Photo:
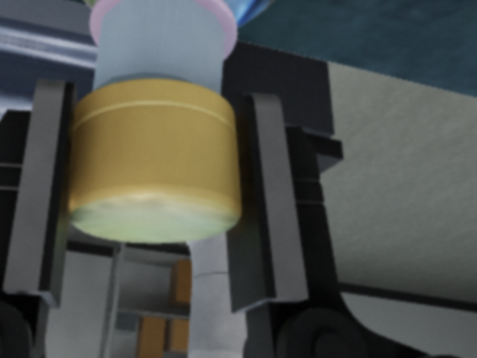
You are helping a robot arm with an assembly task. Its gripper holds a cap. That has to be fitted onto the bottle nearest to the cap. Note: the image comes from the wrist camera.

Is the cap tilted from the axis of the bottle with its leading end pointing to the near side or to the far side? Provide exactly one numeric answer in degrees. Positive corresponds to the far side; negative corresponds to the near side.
-1

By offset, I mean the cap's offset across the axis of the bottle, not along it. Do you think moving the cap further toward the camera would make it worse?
Yes

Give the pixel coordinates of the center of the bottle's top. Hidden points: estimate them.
[155, 108]

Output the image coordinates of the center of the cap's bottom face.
[153, 120]

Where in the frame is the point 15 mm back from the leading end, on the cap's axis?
[153, 191]

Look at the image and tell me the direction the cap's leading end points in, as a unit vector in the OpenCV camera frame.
[0.00, -0.87, 0.48]

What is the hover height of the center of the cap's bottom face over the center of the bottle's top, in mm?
5

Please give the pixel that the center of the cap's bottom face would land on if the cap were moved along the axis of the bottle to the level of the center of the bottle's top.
[156, 100]
